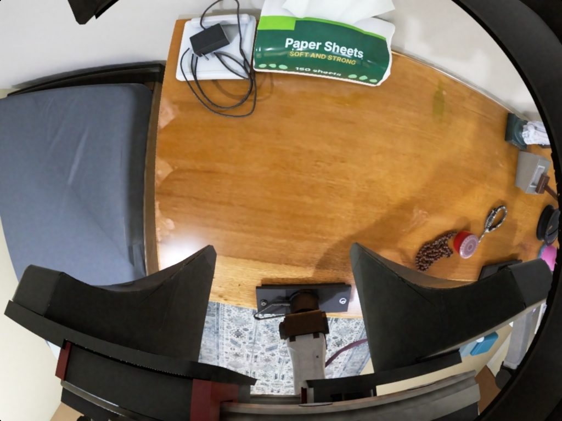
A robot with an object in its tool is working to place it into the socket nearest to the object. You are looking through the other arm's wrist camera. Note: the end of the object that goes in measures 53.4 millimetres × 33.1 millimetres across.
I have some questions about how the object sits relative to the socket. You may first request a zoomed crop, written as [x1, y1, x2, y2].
[462, 130, 562, 230]
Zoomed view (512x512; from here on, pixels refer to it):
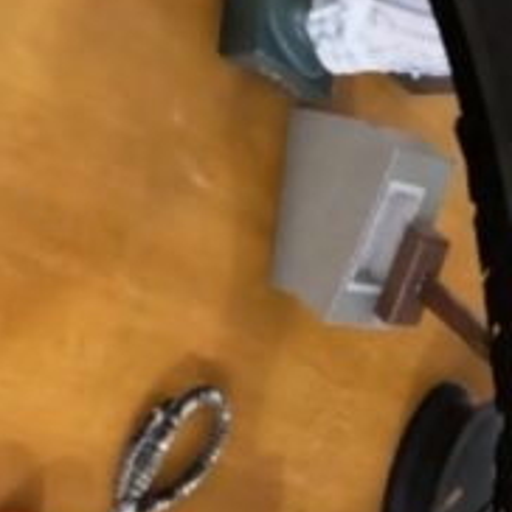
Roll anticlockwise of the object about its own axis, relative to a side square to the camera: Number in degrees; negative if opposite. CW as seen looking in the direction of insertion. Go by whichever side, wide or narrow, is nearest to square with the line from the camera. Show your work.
Across its leading end, its midline runs from (386, 314) to (421, 226)
Square to the camera, that would run from (380, 311) to (427, 229)
So it's rolled about 17° anticlockwise
Final answer: 17
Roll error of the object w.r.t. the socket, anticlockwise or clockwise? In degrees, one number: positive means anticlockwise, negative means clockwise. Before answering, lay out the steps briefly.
Across its leading end, its midline runs from (386, 314) to (421, 226)
Matched to the socket, that would run from (386, 314) to (422, 226)
So it's rolled about 2° anticlockwise
Final answer: 2
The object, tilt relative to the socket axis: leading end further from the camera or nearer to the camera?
further
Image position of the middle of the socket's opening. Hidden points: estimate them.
(386, 239)
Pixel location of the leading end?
(404, 270)
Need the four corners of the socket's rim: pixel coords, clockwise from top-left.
(390, 188), (420, 195), (382, 287), (350, 283)
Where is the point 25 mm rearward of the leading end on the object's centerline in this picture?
(432, 295)
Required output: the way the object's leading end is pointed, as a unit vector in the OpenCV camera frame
[0.11, -0.58, 0.81]
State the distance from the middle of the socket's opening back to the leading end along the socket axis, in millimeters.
3.5
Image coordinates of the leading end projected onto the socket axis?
(390, 242)
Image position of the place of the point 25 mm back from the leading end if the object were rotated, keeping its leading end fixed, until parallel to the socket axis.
(433, 297)
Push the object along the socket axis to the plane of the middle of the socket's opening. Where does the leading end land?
(400, 267)
